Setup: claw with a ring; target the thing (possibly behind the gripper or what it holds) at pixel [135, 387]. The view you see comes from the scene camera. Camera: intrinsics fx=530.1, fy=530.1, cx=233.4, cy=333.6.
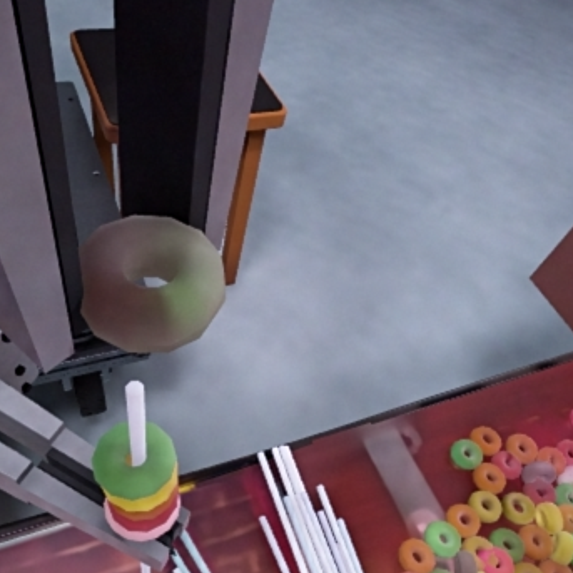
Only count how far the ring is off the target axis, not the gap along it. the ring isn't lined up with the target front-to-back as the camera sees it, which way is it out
forward, toward the camera
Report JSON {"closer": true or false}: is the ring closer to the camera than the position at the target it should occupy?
{"closer": true}
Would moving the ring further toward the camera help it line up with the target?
No
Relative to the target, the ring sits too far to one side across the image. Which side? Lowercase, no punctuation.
right
